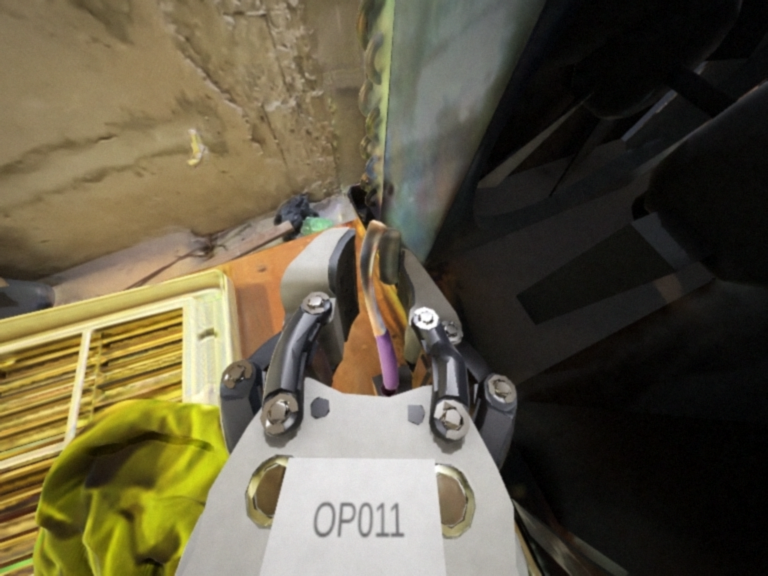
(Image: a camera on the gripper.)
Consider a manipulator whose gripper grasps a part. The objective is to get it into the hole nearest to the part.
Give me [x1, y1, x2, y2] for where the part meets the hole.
[340, 330, 440, 430]
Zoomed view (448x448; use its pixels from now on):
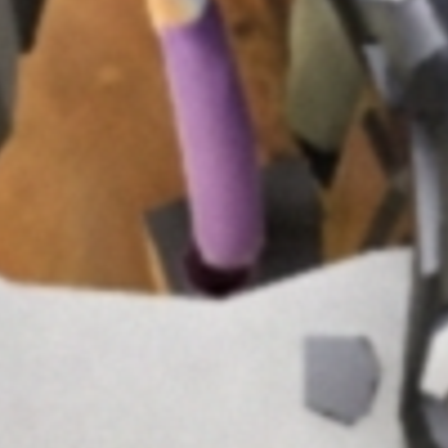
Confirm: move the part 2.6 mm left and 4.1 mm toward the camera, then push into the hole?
Yes. It's already straight, so go ahead.
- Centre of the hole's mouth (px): (219, 262)
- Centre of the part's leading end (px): (230, 239)
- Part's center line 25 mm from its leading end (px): (221, 159)
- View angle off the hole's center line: 29°
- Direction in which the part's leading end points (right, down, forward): [0.08, 0.79, 0.60]
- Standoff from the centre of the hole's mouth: 0.5 mm
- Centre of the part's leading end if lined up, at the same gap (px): (218, 261)
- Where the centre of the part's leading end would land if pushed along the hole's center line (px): (230, 240)
